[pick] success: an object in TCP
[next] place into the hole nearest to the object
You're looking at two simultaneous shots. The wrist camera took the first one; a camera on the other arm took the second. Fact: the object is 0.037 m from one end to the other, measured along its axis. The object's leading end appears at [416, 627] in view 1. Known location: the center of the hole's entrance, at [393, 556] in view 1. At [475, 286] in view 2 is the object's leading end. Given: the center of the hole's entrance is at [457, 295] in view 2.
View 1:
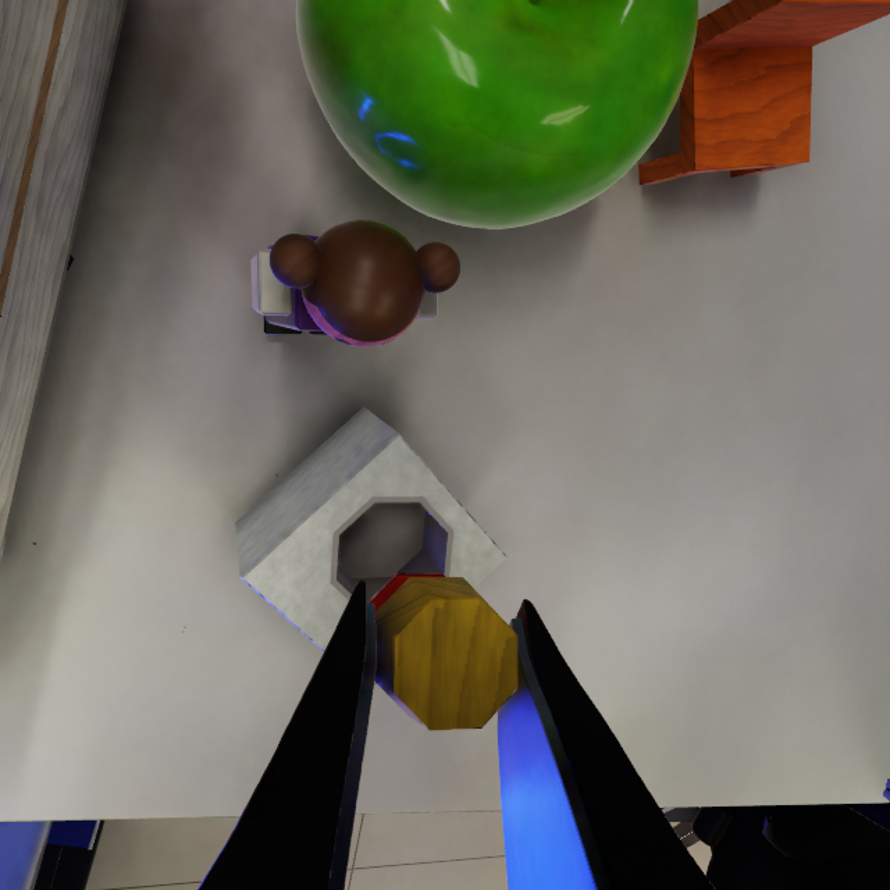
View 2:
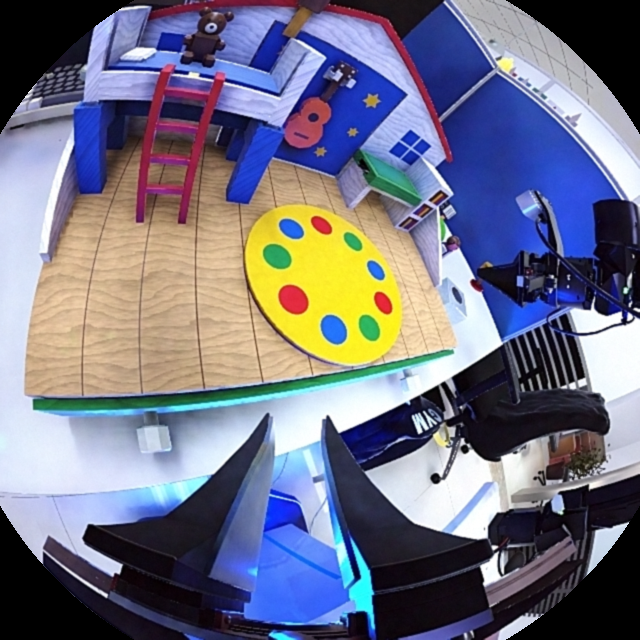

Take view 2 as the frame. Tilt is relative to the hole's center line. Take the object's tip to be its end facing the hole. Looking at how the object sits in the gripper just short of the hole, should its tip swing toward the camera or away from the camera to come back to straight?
Its tip should swing 8° toward the camera.
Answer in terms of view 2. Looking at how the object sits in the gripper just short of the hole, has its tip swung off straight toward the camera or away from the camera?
Its tip has swung 8° away from the camera.
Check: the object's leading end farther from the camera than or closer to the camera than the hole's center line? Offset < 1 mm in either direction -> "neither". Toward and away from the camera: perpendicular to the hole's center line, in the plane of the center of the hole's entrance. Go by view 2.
closer
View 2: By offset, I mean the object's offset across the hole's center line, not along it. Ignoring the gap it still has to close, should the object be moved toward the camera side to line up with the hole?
No
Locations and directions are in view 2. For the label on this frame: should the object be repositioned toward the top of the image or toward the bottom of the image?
Top
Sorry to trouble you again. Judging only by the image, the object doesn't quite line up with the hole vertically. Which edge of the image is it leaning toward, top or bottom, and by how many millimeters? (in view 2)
Bottom, 1.9 mm
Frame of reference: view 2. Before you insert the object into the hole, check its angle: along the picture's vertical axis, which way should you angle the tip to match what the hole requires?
Up
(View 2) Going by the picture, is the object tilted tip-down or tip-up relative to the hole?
tip-down
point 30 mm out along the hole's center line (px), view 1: [429, 609]
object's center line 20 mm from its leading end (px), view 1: [435, 644]
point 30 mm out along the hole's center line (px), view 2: [473, 285]
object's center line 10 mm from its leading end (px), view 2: [479, 281]
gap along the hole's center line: 0.0333 m
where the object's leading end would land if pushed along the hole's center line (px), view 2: [457, 296]
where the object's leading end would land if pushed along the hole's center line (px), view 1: [378, 564]
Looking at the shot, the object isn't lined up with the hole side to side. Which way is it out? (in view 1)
Left
